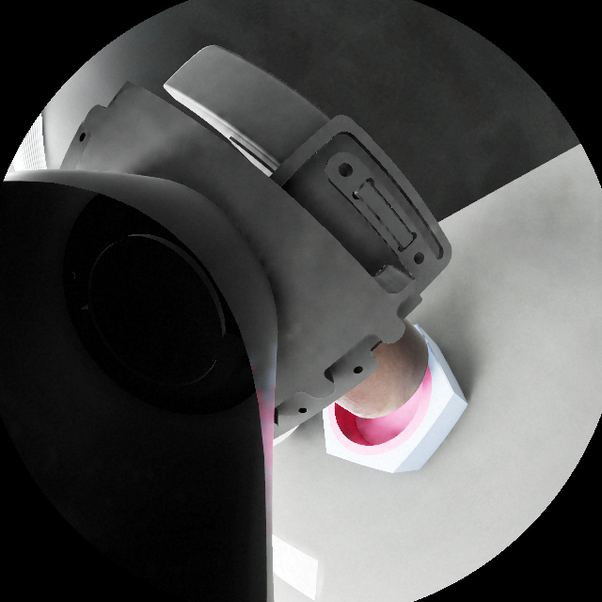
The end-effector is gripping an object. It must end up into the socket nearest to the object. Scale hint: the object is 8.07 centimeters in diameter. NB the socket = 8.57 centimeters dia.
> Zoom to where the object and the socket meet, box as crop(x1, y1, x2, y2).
crop(260, 260, 500, 500)
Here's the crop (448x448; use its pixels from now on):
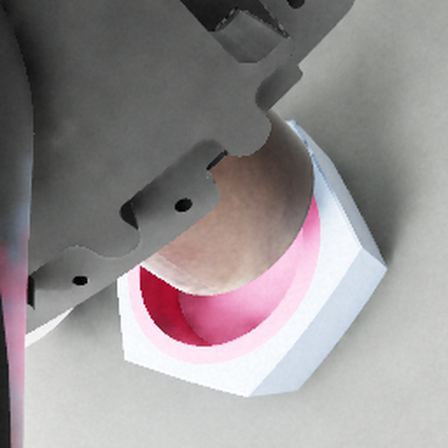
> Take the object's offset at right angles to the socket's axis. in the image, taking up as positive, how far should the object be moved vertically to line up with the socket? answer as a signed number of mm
-20.2 mm
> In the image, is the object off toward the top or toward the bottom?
Top
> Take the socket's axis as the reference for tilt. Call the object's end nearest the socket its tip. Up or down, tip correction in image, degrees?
Up 7°
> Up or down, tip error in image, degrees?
Down 7°
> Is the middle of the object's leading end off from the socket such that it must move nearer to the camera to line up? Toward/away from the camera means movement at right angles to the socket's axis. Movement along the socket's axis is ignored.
no
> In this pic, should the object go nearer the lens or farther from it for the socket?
Farther
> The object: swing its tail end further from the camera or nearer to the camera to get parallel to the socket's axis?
nearer
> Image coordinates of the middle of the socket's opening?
[211, 249]
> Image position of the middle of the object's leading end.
[228, 204]
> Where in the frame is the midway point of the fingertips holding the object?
[57, 51]
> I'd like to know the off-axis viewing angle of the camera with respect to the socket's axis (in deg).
38°
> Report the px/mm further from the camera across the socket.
1.8
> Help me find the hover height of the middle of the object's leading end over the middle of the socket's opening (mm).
9.1 mm
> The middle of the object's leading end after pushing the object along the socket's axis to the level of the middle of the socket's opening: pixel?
[239, 210]
